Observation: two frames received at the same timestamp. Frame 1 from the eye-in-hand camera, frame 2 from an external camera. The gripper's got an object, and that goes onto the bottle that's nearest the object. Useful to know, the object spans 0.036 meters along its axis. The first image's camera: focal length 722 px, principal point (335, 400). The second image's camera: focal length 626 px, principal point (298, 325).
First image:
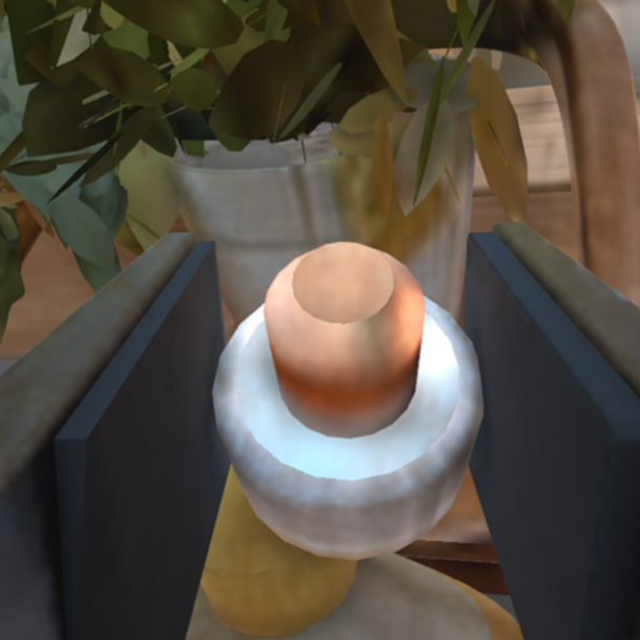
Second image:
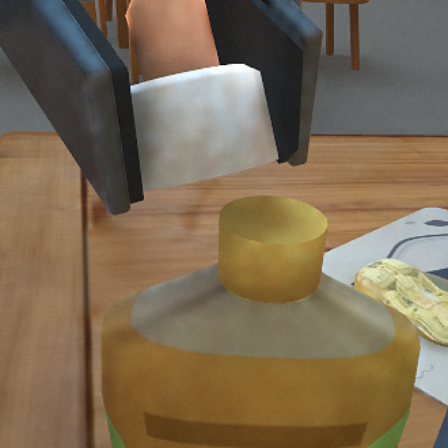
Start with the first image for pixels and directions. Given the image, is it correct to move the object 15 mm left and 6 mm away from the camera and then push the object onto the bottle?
No. Tilt the object's top 24° away from the camera, pivoting on its leading end. Then make that move, and slide it straight on.
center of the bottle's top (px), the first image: (259, 505)
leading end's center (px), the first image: (350, 446)
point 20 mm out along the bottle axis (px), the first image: (223, 404)
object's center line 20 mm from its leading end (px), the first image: (347, 371)
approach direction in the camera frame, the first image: [0.17, 0.76, 0.62]
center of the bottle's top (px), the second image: (273, 218)
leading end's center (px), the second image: (207, 173)
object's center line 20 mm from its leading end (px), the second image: (181, 73)
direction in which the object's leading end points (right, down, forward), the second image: [0.21, 0.92, 0.32]
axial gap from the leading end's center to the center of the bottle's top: 12 mm
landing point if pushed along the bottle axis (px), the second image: (206, 223)
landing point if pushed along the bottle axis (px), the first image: (363, 504)
